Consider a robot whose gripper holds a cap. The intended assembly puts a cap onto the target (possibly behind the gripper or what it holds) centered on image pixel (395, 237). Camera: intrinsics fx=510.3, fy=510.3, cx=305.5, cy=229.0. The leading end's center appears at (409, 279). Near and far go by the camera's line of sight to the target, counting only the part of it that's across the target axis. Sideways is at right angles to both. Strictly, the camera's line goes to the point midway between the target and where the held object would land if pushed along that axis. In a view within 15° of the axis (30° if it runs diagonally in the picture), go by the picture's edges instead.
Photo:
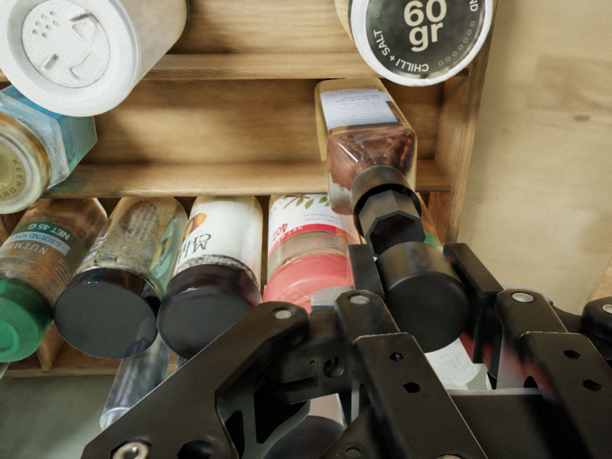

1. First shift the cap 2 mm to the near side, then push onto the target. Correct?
Not yet. Tilt the cap's back end 7 degrees to the far side, pivoting on its leading end. Then make that move, and slide it straight on.
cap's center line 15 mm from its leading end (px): (420, 305)
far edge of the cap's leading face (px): (422, 312)
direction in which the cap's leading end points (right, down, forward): [-0.01, -0.40, 0.92]
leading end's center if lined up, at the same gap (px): (408, 274)
